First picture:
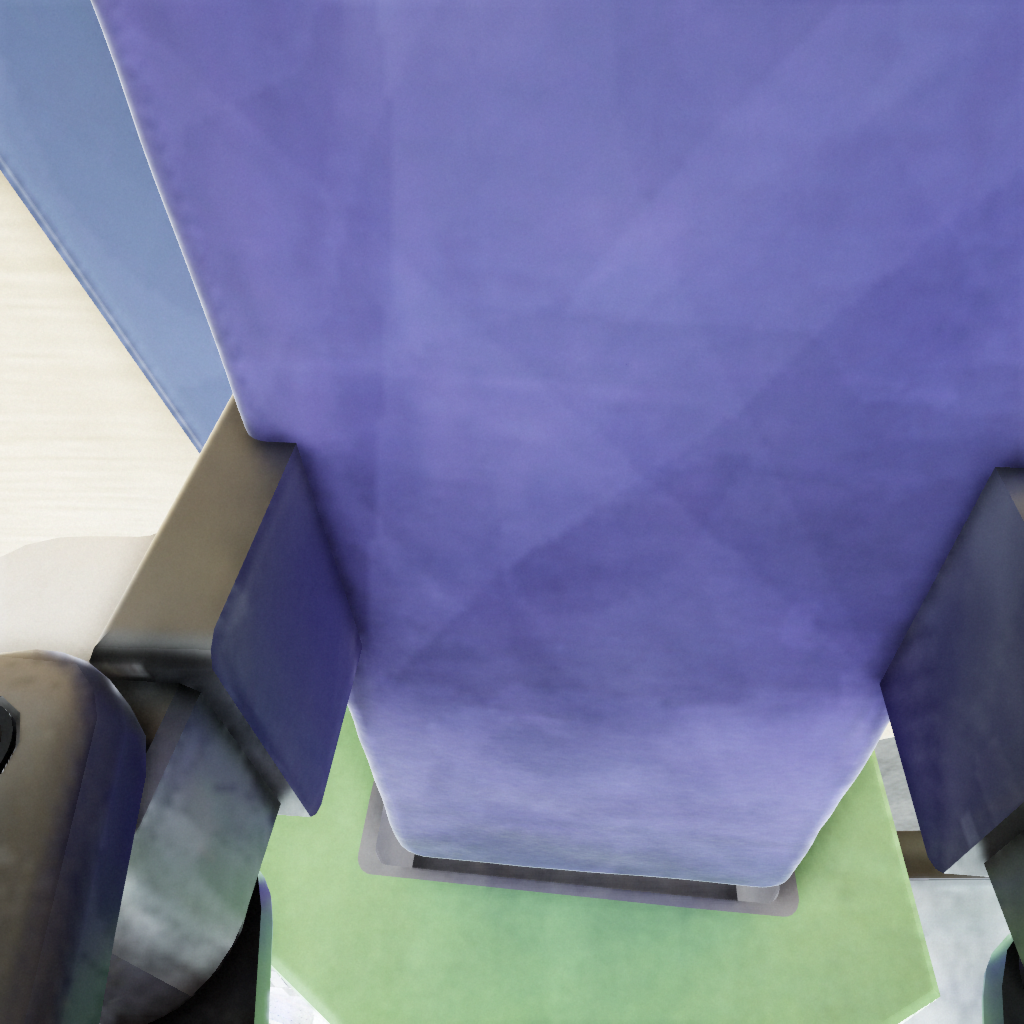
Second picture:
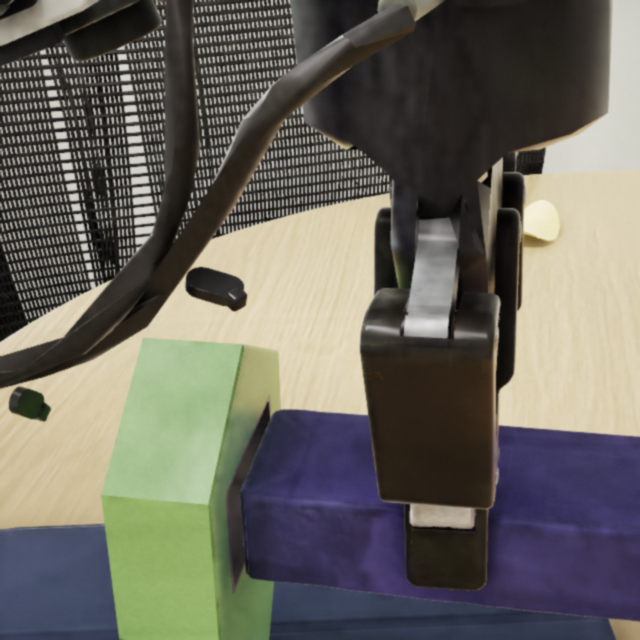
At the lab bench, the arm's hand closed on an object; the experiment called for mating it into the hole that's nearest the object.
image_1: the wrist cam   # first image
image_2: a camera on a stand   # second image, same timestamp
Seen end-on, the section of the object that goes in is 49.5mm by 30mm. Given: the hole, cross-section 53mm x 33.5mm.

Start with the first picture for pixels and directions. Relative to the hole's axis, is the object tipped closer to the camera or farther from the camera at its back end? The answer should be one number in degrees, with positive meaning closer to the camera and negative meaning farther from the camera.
0

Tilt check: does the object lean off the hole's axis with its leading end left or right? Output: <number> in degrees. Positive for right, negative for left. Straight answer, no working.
-1

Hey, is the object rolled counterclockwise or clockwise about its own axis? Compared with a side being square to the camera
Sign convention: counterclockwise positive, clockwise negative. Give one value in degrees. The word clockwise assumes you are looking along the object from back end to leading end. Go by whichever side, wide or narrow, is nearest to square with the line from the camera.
3

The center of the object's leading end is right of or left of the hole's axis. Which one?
Right

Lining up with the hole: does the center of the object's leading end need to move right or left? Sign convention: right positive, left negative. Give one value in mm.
-2

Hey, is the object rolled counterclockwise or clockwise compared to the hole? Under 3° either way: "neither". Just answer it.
neither
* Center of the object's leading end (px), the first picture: x=589, y=767
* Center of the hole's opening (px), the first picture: x=574, y=762
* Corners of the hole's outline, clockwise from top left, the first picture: x=418, y=654, x=748, y=675, x=782, y=905, x=368, y=866
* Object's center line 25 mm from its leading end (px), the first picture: x=597, y=666
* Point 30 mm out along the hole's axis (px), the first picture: x=578, y=638
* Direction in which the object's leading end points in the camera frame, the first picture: [0.04, 0.72, 0.70]
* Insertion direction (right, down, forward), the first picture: [0.05, 0.72, 0.69]
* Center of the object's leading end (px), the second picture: x=257, y=489
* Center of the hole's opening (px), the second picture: x=252, y=489
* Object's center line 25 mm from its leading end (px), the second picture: x=339, y=496
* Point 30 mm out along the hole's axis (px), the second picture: x=350, y=497
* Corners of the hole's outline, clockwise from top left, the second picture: x=269, y=397, x=273, y=485, x=234, y=589, x=227, y=494
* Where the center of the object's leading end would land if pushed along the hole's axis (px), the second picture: x=250, y=488
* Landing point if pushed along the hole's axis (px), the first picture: x=589, y=774

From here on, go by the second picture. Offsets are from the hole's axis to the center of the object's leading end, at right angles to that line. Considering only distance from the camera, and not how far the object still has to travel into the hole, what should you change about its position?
Move it farther from the camera

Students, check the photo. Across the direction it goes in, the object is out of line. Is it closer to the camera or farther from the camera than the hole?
Closer
